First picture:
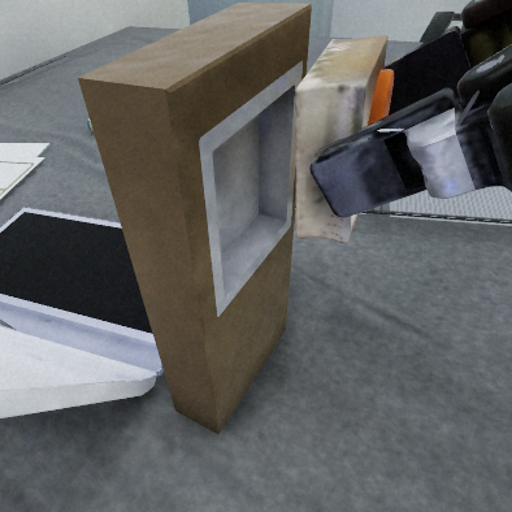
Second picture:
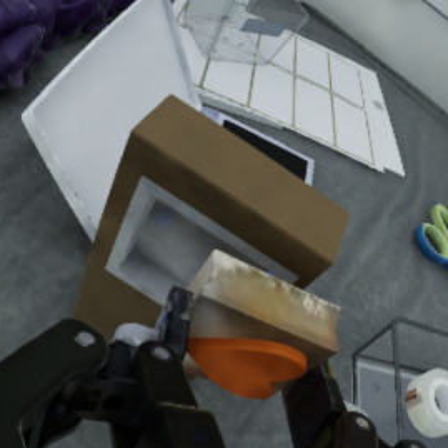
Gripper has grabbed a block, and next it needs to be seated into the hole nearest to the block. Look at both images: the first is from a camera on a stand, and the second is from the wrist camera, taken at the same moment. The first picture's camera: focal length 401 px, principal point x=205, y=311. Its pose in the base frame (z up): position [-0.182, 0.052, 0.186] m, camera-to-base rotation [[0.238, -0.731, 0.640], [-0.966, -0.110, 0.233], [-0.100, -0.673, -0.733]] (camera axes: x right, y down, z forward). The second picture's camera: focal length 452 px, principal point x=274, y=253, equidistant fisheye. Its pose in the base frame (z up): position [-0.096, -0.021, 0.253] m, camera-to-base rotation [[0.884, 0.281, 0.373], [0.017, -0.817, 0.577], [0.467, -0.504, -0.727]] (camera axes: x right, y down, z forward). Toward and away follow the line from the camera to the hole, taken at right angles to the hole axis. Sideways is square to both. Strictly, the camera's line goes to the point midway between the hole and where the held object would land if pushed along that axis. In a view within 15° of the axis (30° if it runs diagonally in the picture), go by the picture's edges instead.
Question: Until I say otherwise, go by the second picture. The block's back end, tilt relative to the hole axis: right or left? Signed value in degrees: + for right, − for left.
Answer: 10

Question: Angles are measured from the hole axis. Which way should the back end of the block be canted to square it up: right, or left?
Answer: It should be canted left.
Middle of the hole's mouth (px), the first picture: x=258, y=195
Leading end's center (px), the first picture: x=312, y=141
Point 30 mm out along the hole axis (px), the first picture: x=343, y=215
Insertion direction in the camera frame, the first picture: [-0.84, -0.34, 0.43]
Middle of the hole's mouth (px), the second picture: x=188, y=273
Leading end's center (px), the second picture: x=246, y=314
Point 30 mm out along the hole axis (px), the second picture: x=153, y=334
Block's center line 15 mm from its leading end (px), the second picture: x=239, y=349
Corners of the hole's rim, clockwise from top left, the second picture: x=150, y=193, x=278, y=276, x=218, y=333, x=117, y=269
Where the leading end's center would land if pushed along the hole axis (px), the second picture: x=254, y=297
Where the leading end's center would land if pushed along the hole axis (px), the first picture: x=290, y=137

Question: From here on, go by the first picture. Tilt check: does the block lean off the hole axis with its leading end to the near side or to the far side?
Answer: Near side
